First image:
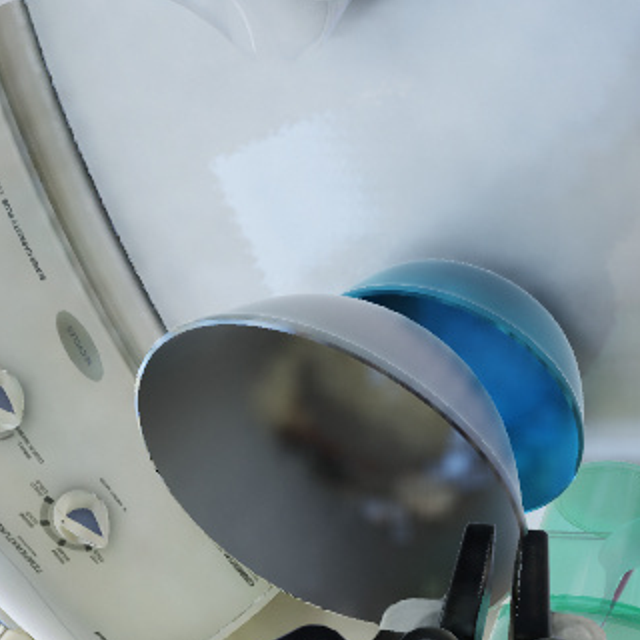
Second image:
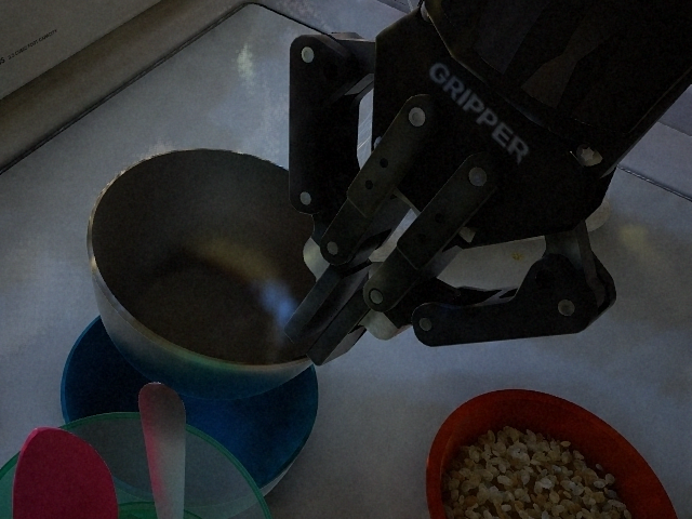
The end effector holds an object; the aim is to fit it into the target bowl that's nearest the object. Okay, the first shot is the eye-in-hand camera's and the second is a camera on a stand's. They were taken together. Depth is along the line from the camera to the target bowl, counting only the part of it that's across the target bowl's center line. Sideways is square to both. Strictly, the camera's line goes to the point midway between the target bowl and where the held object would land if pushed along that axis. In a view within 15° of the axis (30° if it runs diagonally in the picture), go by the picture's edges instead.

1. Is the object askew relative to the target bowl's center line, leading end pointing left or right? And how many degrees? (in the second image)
6° left

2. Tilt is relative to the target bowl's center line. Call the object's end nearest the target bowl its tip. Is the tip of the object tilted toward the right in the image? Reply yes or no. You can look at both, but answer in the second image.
no

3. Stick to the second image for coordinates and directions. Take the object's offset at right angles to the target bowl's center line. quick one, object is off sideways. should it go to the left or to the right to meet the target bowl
to the left

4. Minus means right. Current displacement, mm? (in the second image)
-1.5 mm

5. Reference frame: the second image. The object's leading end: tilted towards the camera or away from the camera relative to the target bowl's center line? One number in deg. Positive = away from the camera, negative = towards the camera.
-1

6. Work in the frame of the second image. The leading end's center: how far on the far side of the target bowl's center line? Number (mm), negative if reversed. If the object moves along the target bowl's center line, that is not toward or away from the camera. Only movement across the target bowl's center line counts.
21.7

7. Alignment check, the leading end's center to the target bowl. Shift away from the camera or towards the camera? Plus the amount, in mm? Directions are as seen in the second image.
21.7 mm towards
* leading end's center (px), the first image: (373, 399)
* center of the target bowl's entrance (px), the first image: (429, 421)
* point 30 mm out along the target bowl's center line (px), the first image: (396, 482)
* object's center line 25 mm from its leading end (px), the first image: (343, 447)
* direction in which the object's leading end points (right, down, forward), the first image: [0.28, -0.45, 0.85]
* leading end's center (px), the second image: (202, 326)
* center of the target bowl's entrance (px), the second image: (194, 382)
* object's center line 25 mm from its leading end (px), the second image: (212, 289)
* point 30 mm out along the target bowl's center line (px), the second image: (198, 339)
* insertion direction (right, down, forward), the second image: [-0.18, 0.68, 0.71]
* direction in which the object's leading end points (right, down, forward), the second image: [-0.28, 0.68, 0.68]
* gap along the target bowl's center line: 11.0 mm
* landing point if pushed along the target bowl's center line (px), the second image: (201, 342)
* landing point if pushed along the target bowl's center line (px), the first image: (387, 379)

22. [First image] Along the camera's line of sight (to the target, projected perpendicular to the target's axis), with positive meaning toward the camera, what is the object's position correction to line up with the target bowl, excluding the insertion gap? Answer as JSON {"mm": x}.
{"mm": -7.8}

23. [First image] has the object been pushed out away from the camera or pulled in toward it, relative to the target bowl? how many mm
pulled in toward the camera, 7.8 mm
